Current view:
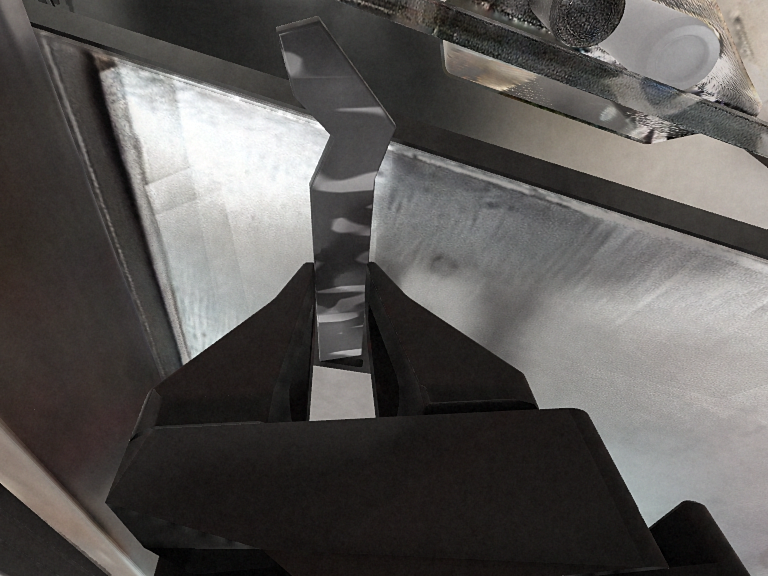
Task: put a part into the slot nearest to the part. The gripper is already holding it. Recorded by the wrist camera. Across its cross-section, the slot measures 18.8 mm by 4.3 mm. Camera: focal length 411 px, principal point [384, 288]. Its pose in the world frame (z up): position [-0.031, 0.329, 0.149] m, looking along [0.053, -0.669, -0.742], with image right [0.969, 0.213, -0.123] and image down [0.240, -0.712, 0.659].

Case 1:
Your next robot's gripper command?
Tilt the part's tail end 9° farther from the camera, pivoting on its leading end. Turn it 20° clockwise, as seen from its tail end. Move the part 0.002 m closer to the camera. Then push it straight in.

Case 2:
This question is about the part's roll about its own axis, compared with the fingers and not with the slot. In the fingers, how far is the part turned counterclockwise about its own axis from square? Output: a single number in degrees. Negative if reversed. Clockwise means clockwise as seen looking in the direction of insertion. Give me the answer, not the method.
7

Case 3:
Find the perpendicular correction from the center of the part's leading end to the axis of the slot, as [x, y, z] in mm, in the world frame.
[0.7, 0.1, 1.6]

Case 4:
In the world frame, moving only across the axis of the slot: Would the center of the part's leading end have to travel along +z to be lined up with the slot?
Yes

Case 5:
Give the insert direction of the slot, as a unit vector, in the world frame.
[0.13, -0.99, 0.00]

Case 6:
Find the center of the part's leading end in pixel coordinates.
[340, 355]

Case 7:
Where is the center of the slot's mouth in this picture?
[341, 360]

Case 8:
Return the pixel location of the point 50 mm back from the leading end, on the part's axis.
[341, 281]

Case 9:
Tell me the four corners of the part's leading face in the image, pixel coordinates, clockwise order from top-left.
[319, 354], [360, 348], [361, 355], [320, 361]

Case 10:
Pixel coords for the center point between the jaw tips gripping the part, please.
[340, 277]

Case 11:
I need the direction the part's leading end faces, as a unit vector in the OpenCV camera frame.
[-0.09, 0.62, 0.78]

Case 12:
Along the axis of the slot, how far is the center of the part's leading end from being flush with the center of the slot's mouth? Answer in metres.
0.002 m

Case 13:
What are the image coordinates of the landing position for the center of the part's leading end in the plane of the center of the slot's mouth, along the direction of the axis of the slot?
[340, 357]

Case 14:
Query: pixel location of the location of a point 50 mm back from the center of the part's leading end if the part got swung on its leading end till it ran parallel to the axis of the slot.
[342, 265]

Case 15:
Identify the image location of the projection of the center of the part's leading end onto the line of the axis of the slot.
[341, 358]
